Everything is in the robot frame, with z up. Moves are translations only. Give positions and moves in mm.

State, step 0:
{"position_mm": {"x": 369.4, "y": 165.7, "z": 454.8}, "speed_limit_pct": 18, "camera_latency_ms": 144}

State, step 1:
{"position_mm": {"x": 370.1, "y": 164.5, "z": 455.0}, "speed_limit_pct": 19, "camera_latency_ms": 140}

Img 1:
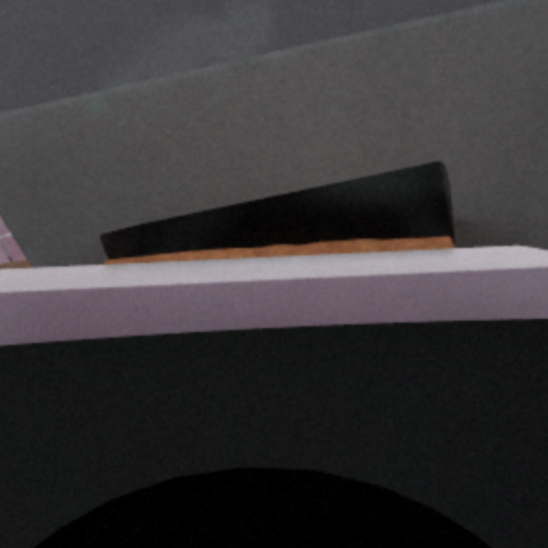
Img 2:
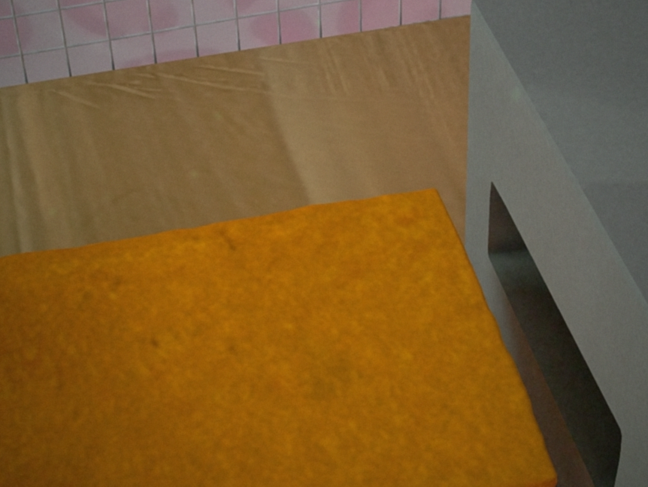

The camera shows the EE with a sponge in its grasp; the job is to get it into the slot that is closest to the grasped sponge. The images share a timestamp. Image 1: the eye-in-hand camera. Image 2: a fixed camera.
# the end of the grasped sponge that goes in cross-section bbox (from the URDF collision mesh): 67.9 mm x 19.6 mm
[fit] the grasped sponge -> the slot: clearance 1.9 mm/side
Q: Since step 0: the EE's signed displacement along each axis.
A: {"x": 0.7, "y": -1.2, "z": 0.2}
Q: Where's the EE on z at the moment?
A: 455.0 mm
